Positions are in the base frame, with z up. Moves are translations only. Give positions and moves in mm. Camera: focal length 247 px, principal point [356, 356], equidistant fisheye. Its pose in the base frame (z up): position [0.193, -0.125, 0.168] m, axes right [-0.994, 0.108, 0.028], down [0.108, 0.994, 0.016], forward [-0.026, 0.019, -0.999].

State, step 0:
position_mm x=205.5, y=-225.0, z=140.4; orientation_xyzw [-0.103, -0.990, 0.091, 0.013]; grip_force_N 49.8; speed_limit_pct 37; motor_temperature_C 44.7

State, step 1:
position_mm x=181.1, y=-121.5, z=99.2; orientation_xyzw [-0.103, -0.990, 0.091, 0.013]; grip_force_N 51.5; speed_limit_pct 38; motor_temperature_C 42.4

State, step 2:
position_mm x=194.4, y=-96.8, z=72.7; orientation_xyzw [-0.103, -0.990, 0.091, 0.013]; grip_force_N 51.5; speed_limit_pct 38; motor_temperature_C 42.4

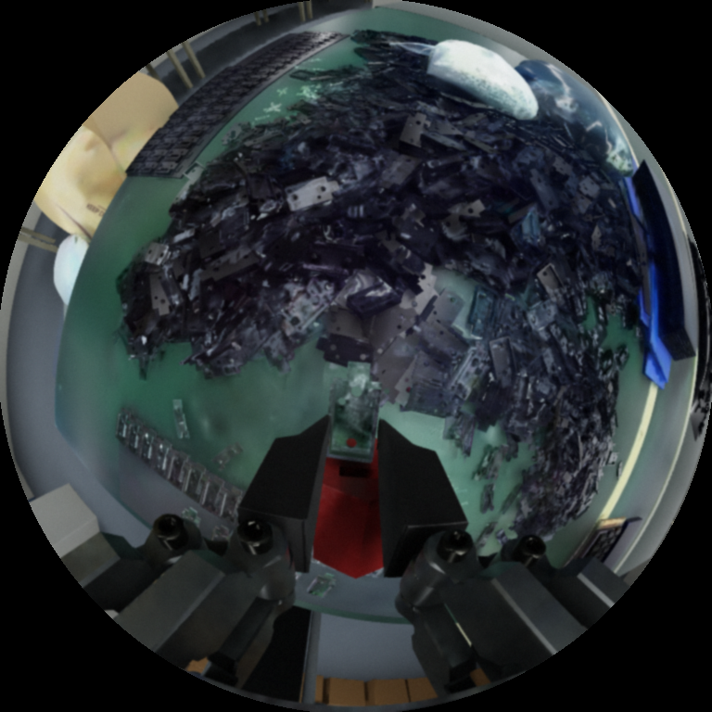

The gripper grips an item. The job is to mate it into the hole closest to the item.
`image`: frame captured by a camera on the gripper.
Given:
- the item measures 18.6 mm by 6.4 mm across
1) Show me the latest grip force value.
51.5 N
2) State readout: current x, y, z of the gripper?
x=194.4, y=-96.8, z=72.7
